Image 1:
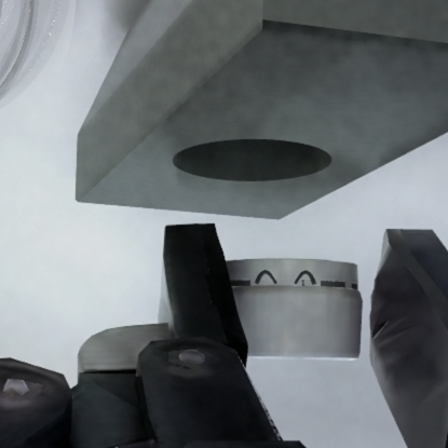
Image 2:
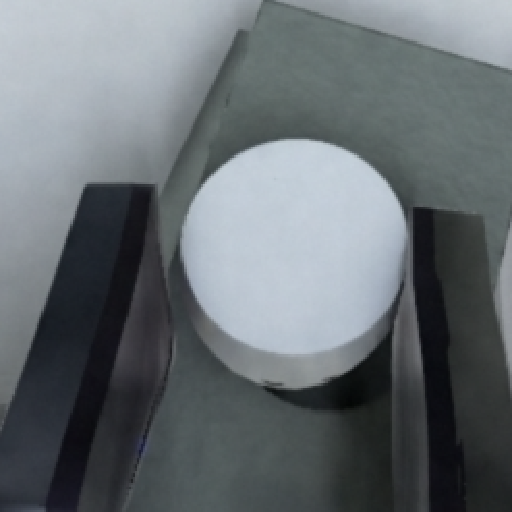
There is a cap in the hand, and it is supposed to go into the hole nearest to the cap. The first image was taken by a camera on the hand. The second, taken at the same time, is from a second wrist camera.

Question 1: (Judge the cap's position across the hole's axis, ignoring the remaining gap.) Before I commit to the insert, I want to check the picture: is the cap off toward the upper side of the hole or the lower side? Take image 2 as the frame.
It's off toward the lower side in the picture.
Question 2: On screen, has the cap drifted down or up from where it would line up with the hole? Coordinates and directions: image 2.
Down
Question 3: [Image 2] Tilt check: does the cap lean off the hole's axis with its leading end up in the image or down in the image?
down
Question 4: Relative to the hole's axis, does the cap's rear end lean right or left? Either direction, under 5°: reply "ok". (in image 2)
ok
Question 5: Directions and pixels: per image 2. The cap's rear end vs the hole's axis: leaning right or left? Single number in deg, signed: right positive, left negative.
-1
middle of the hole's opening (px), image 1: [251, 161]
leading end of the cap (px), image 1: [283, 264]
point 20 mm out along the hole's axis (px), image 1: [250, 295]
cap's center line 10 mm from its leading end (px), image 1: [283, 333]
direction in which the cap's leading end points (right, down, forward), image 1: [0.02, -1.00, 0.07]
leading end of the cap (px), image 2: [292, 286]
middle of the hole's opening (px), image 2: [328, 305]
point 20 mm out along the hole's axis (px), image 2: [341, 266]
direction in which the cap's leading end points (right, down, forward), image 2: [-0.11, 0.51, 0.85]
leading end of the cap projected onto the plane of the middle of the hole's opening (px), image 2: [287, 314]
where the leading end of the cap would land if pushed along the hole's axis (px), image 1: [284, 160]
